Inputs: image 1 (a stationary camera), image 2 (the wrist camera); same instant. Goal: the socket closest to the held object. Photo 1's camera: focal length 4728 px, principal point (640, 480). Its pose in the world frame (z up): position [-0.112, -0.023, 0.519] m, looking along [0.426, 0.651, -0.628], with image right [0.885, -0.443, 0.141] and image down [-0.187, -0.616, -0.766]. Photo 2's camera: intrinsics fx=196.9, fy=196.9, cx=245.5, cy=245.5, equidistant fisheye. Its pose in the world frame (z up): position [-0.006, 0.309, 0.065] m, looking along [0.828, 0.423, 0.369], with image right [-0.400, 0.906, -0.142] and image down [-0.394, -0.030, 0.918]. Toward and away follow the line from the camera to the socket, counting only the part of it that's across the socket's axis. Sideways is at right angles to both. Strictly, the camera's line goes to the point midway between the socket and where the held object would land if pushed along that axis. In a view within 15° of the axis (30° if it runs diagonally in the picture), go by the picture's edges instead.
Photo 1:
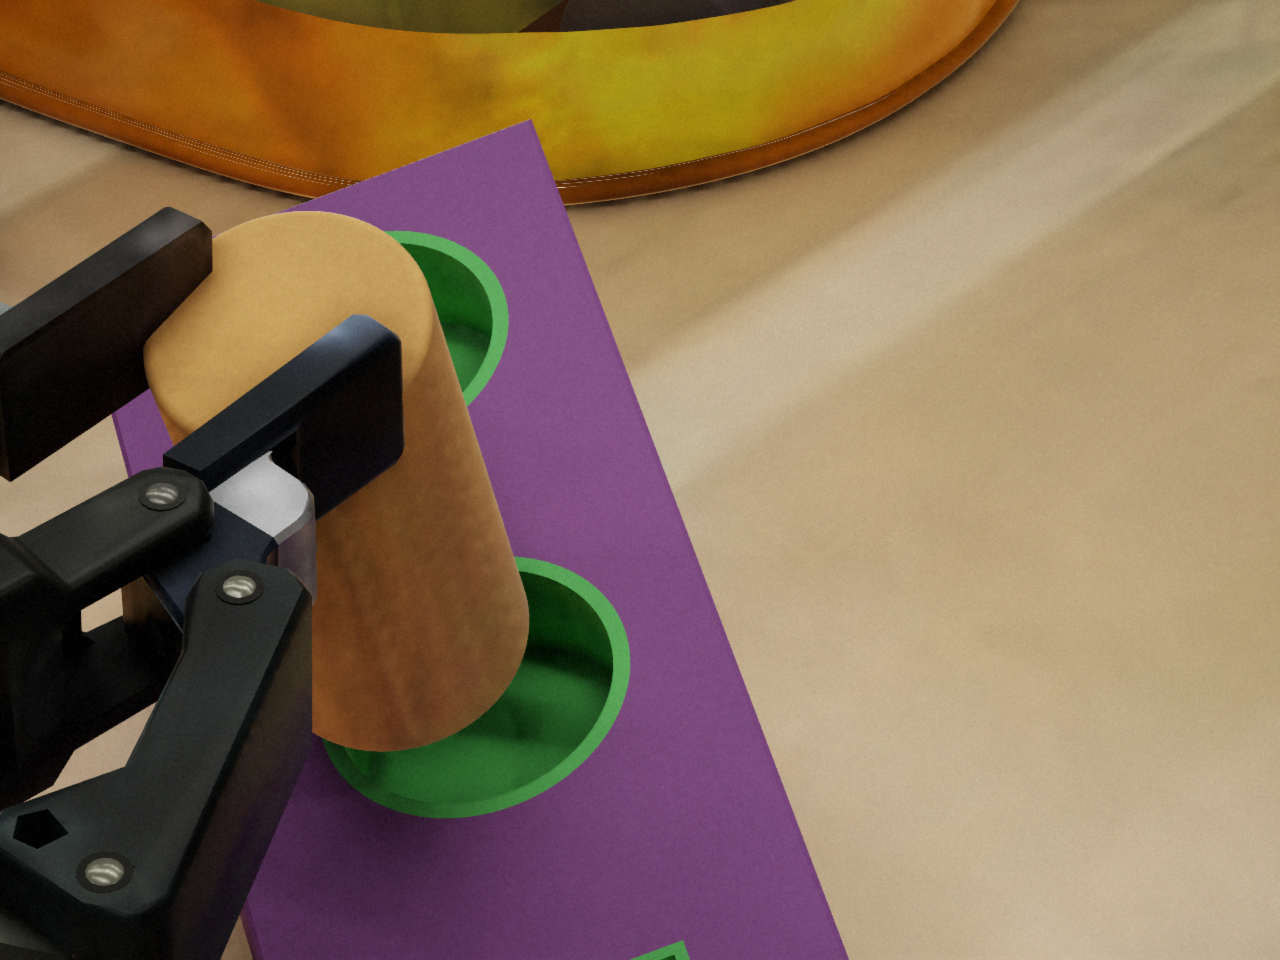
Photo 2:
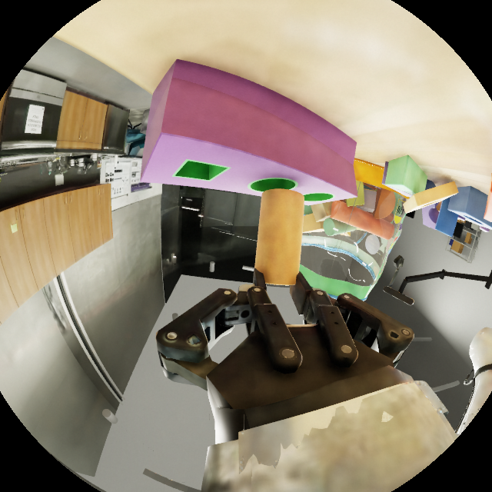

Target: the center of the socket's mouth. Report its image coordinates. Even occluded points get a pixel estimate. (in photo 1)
(473, 684)

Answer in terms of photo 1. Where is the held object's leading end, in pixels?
(398, 636)

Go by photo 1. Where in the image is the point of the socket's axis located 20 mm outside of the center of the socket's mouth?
(436, 598)

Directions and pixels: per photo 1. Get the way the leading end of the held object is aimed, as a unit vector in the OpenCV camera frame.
[0.15, 0.55, 0.82]

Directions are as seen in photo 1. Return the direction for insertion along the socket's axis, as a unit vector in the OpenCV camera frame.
[0.23, 0.62, 0.75]

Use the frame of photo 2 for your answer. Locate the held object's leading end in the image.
(283, 195)

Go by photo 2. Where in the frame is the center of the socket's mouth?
(272, 186)

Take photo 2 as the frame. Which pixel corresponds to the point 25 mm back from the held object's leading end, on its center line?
(281, 223)

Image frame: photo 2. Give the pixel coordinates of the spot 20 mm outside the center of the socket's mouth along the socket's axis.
(274, 207)

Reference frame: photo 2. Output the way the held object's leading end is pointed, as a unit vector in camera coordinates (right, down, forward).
[0.09, -1.00, 0.03]

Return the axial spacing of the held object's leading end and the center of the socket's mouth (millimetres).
9.8 mm

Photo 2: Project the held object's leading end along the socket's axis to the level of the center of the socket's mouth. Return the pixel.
(282, 185)

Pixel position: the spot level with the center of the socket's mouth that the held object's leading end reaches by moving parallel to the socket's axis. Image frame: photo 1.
(416, 678)

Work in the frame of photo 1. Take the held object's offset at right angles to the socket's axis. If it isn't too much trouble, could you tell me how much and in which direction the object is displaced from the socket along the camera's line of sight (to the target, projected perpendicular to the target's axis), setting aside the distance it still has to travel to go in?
5.3 mm away from the camera

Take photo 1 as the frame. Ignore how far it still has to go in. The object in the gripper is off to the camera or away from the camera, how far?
Away from the camera, 5.3 mm.

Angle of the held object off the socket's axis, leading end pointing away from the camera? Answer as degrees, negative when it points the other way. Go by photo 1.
7

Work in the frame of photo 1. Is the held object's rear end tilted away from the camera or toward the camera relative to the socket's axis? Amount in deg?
toward, 7 deg

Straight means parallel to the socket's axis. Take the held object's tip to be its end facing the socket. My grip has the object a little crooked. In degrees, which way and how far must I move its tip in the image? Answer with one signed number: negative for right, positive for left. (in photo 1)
-2°

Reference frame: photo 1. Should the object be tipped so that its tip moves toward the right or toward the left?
Its tip should move toward the right.

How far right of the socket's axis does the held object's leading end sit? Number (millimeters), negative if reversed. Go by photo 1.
-7.0

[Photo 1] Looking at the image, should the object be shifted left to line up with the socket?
No
